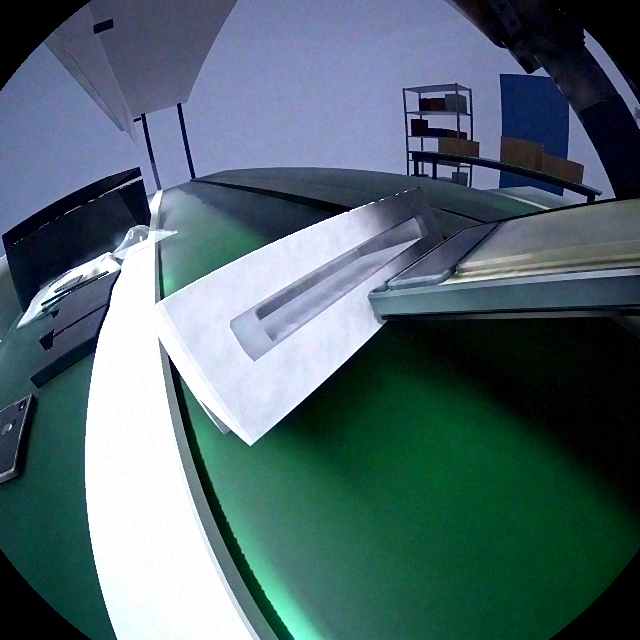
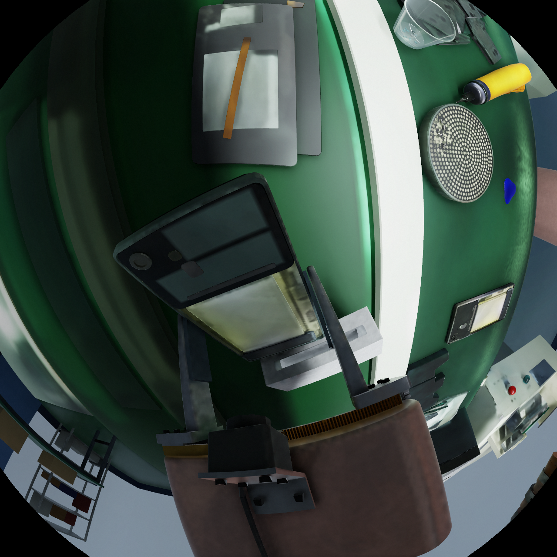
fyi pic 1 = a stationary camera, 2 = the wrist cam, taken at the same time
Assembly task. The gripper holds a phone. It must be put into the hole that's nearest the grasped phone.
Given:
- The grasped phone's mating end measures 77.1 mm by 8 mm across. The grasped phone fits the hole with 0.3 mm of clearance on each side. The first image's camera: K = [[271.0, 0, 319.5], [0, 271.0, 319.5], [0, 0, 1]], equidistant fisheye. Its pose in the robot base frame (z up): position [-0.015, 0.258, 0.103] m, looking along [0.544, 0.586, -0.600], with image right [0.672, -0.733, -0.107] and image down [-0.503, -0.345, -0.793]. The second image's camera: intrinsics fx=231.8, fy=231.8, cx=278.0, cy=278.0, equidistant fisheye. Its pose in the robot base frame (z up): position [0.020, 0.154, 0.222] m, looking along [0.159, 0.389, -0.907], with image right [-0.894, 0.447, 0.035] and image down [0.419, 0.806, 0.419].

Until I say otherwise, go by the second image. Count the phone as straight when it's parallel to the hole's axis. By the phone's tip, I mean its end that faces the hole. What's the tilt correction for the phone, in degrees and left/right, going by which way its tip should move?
5° right
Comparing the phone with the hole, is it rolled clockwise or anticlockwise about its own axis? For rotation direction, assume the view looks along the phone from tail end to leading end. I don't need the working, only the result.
clockwise
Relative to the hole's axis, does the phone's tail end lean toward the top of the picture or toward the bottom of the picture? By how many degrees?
up, 2°
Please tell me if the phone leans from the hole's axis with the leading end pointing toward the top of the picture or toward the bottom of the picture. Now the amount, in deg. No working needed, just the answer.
down, 2°
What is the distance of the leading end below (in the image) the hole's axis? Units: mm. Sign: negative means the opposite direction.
-4.9
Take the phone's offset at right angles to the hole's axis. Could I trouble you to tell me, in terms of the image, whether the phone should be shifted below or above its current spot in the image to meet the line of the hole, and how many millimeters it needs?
Below, 4.9 mm
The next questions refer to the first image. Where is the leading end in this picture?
(429, 262)
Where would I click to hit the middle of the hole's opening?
(366, 260)
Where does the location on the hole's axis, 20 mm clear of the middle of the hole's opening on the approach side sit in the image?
(422, 242)
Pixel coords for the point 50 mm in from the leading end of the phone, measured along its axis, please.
(561, 240)
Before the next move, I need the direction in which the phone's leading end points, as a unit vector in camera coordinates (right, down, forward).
[-0.54, 0.01, 0.84]
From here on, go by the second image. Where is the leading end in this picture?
(285, 347)
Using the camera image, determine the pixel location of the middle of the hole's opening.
(319, 349)
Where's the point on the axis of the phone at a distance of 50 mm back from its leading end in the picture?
(267, 327)
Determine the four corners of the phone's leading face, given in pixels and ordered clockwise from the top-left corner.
(249, 354), (321, 330), (324, 338), (250, 362)
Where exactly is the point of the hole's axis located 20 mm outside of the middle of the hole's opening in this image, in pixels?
(314, 343)
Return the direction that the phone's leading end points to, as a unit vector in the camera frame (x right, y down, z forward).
[0.30, 0.56, 0.78]
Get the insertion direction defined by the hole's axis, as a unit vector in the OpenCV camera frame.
[0.38, 0.51, 0.77]
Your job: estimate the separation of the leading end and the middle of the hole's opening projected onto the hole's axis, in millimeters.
3.8 mm
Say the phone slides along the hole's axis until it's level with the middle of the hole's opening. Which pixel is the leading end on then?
(287, 348)
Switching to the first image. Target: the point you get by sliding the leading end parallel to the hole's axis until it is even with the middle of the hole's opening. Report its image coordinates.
(420, 264)
